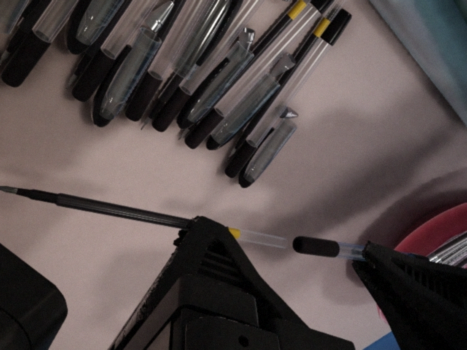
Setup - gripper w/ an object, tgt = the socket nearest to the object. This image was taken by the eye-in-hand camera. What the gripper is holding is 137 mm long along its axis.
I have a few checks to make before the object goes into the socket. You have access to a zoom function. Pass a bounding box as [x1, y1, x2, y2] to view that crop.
[240, 200, 340, 300]
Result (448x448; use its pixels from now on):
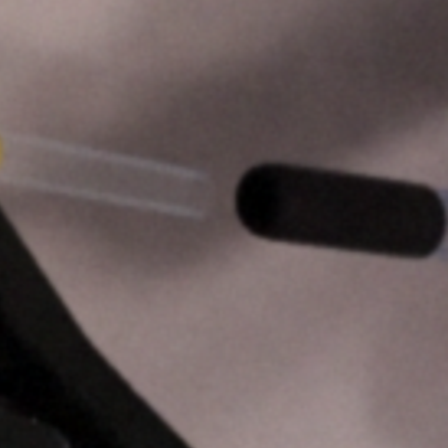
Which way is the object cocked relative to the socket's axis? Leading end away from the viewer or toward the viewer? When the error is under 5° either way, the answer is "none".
none
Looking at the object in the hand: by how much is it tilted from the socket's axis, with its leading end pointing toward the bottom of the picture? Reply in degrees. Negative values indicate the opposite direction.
1
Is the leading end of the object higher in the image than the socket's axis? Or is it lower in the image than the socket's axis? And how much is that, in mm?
lower, 0.7 mm
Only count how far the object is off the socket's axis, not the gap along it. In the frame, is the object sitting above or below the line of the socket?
Below
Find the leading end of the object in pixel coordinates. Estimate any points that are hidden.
[199, 195]
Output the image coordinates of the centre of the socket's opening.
[258, 198]
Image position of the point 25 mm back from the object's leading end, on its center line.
[31, 162]
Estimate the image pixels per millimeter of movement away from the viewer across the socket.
5.6
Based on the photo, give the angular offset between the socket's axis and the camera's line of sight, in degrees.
49°
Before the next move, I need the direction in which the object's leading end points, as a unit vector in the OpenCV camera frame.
[0.81, 0.24, 0.54]
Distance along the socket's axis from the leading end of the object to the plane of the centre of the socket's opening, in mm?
8.7 mm
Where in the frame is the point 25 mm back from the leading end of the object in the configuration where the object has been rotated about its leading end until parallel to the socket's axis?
[24, 165]
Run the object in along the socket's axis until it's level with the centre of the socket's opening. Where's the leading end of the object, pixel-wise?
[256, 204]
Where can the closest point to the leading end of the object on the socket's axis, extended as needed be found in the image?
[202, 189]
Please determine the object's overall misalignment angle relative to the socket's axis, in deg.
3°
